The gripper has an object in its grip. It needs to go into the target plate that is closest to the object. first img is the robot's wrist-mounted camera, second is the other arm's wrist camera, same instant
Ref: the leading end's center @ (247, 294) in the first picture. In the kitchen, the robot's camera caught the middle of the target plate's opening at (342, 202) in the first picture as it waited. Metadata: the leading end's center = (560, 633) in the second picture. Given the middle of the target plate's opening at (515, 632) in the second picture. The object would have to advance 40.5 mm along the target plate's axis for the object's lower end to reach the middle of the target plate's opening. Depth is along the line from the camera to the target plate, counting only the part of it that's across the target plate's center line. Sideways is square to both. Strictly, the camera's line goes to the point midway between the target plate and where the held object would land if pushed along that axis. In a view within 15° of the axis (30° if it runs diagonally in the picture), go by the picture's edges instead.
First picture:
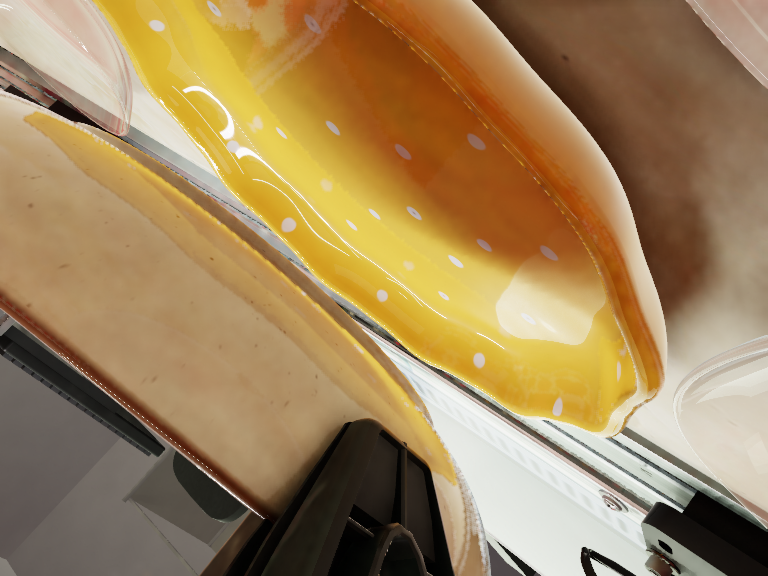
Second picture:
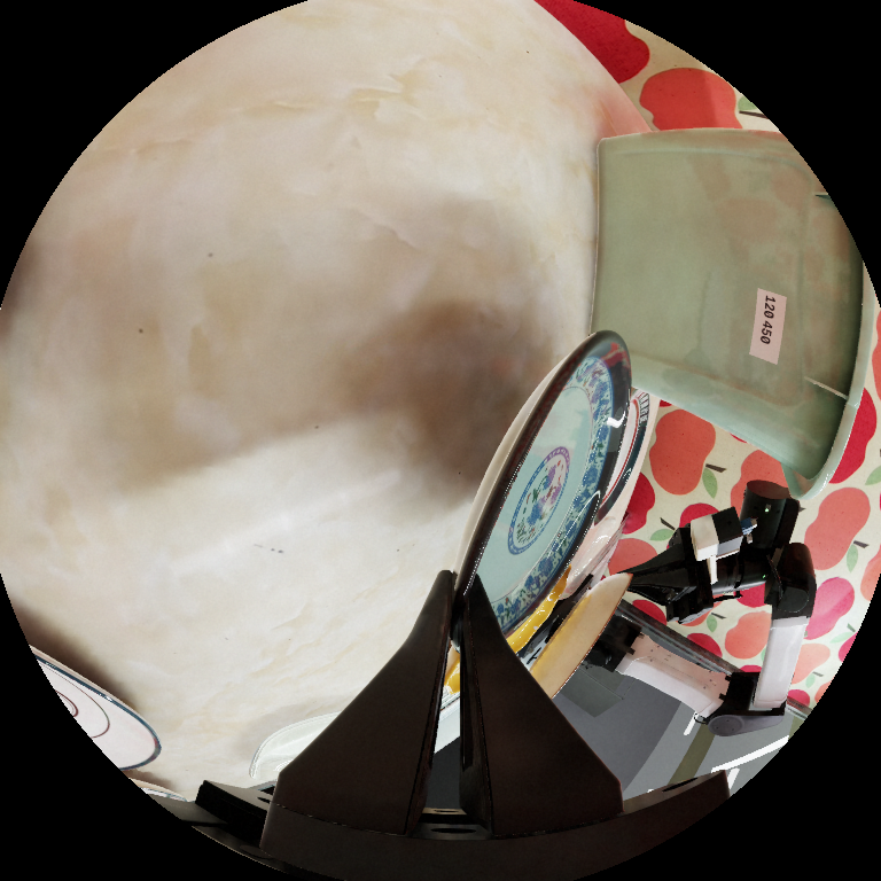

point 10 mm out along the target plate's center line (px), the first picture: (318, 227)
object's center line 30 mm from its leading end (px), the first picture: (158, 396)
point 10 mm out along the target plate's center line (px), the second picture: (522, 637)
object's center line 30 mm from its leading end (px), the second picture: (583, 647)
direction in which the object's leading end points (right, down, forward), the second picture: [-0.68, -0.33, 0.66]
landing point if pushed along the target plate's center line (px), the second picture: (531, 611)
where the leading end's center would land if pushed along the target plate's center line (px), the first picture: (361, 172)

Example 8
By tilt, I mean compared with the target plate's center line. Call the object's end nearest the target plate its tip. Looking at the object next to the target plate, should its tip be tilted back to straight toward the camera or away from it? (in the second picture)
Its tip should be tilted back away from the camera.

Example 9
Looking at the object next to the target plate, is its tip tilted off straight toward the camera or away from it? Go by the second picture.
Its tip is tilted off toward the camera.

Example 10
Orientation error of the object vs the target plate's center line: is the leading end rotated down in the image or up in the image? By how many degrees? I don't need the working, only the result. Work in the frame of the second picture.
down, 3°

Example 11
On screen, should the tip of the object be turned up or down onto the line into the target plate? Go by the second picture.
up
